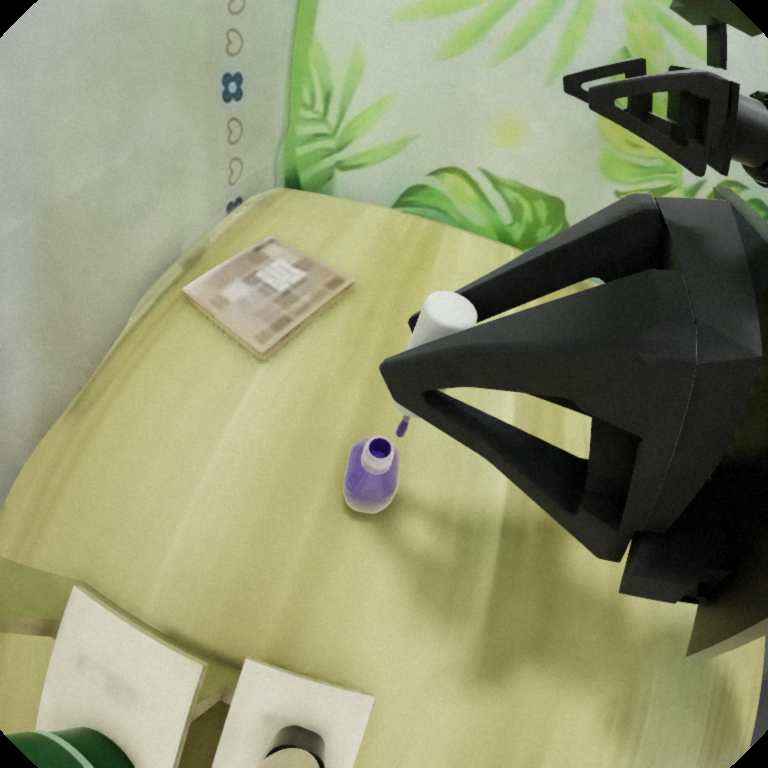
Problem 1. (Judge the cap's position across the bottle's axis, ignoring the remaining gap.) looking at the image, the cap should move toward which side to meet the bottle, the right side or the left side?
the left side
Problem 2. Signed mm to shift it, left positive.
6 mm
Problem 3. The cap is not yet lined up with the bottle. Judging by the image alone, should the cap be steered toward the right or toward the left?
Toward the left
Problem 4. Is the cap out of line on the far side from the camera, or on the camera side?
On the far side from the camera, 6 mm.
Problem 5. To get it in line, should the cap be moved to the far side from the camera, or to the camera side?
To the camera side, 6 mm.
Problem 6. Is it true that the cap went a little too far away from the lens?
Yes
